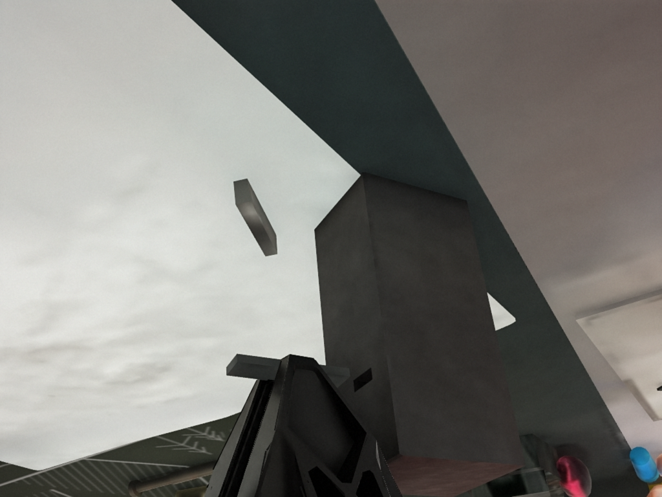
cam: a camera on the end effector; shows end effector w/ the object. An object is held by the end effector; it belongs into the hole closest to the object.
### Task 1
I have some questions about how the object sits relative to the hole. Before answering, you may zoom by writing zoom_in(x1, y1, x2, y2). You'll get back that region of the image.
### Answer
zoom_in(170, 237, 430, 497)
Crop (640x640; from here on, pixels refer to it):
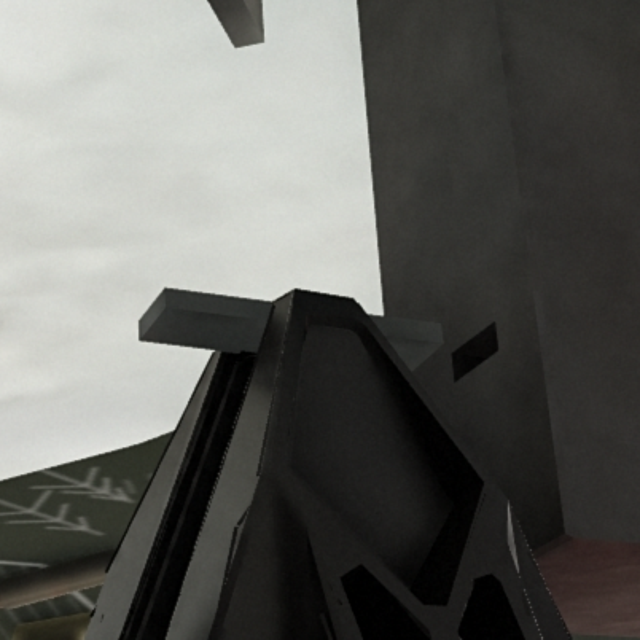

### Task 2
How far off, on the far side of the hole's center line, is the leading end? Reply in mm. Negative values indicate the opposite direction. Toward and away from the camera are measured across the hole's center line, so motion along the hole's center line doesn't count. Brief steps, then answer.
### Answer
Leading end at [426, 349], hole at [474, 352]
Gap along the axis ≈ 5.7 mm
Pushed straight in, it lands at [488, 357]
Its miss has a component of 14.4 px to the near side
Scale that way ≈ 6.34 px/mm
Offset = 14.4 / 6.34 = 2.3 mm
Answer: -2.3

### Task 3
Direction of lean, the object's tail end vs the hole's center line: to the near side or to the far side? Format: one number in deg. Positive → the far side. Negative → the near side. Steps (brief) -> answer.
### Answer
If it were straight, the object would be seen about 61° from end-on
It's seen about 60° from end-on
Its tail end leans 61 - 60 = 1° to the near side, so its leading end points to the far side
Answer: -1

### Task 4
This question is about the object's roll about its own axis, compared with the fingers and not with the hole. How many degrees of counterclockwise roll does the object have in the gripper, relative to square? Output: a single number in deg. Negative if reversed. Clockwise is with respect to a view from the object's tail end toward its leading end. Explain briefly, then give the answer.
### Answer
Across its leading end, its midline runs from [425, 339] to [427, 359]
Square in the fingers, that would run from [425, 339] to [427, 359]
So it's rolled about 0°
Answer: 0

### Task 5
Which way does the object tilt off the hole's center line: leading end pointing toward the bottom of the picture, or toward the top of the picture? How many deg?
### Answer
up, 1°

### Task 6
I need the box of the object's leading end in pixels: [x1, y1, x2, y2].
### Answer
[406, 323, 447, 374]

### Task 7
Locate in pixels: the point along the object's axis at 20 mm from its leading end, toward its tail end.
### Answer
[192, 321]

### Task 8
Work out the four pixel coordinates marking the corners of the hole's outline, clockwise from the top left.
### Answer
[451, 353], [495, 320], [498, 351], [454, 383]

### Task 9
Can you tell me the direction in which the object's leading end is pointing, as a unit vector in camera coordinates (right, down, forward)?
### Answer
[0.87, 0.18, 0.46]

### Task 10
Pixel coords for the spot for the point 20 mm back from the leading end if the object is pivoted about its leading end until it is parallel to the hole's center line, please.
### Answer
[191, 318]

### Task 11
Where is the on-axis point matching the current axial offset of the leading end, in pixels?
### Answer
[413, 344]
